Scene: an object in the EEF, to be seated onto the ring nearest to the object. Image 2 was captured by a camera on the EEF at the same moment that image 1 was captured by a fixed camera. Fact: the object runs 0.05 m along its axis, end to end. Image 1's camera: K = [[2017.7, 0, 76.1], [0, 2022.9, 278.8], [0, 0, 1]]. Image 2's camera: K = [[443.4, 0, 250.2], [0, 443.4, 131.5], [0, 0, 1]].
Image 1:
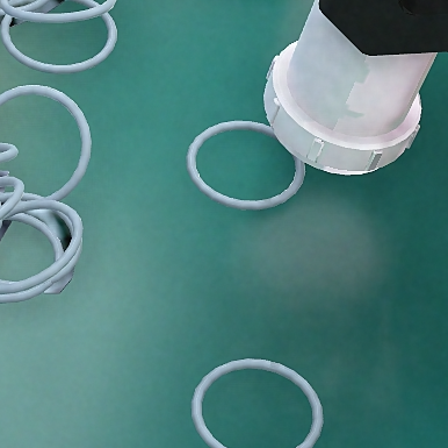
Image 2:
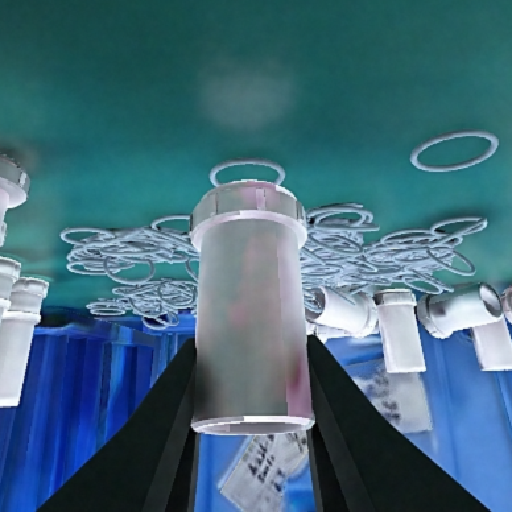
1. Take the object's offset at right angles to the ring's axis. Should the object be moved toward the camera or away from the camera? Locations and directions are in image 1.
away from the camera
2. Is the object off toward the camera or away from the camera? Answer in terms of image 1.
toward the camera
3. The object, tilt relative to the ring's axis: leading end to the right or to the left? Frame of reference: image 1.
left
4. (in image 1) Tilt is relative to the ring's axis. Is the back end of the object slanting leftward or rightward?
It slants rightward.
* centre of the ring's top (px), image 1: (246, 161)
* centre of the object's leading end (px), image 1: (332, 125)
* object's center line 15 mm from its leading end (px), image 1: (355, 72)
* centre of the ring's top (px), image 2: (247, 178)
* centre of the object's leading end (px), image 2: (248, 205)
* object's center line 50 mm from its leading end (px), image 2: (253, 426)
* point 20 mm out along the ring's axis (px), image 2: (248, 240)
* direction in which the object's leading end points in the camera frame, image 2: [-0.02, -0.77, 0.64]
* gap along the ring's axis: 15.1 mm
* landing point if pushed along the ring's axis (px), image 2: (247, 156)
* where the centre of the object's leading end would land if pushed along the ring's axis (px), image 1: (320, 177)
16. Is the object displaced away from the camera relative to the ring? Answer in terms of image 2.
No
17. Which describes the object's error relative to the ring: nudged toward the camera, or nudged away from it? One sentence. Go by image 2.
It's nudged toward the camera.
